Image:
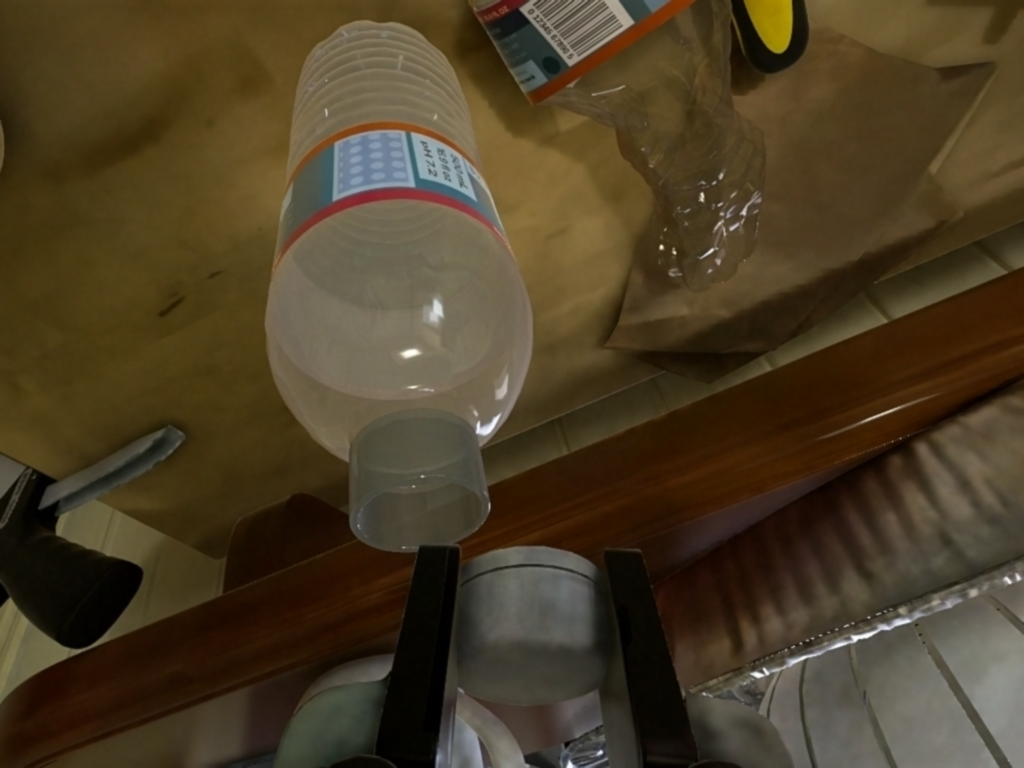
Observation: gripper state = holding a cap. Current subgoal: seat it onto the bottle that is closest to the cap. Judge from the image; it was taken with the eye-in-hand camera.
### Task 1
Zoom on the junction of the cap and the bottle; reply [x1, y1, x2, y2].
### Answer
[200, 178, 790, 768]
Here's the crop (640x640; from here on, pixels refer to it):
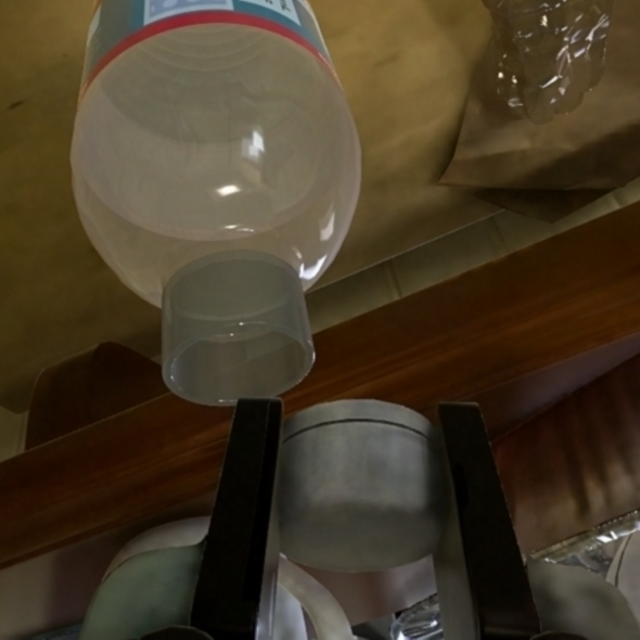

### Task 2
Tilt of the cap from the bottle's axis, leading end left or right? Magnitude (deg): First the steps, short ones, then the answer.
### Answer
Leading end at [355, 443]
10 mm back along its center line: [357, 504]
If it were straight, that would be at [369, 505]
The difference has a component of 11.6 px left
At about 6.63 px/mm, that's 11.6 / 6.63 = 1.7 mm
Its tail end leans asin(1.7 / 10) = 10° that way, so its leading end points right
Final answer: Right, 10 degrees

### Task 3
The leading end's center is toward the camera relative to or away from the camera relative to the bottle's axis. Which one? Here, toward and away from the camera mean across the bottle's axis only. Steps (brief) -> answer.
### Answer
Leading end at [355, 443], bottle at [240, 368]
Gap along the axis ≈ 15.6 mm
Pushed straight on, it lands at [338, 361]
Its miss has a component of 9.3 px away from the camera
Scale that way ≈ 3.06 px/mm
Offset = 9.3 / 3.06 = 3.0 mm
Final answer: Away

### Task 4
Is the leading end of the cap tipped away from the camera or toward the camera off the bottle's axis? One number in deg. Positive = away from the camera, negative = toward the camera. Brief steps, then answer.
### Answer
Leading end at [355, 443]
10 mm back along its center line: [357, 504]
If it were straight, that would be at [369, 505]
The difference has a component of 2.2 px toward the camera
At about 2.46 px/mm, that's 2.2 / 2.46 = 0.9 mm
Its tail end leans asin(0.9 / 10) = 5° that way, so its leading end points away from the camera
Final answer: 5

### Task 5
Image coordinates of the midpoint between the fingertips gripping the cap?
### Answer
[357, 441]
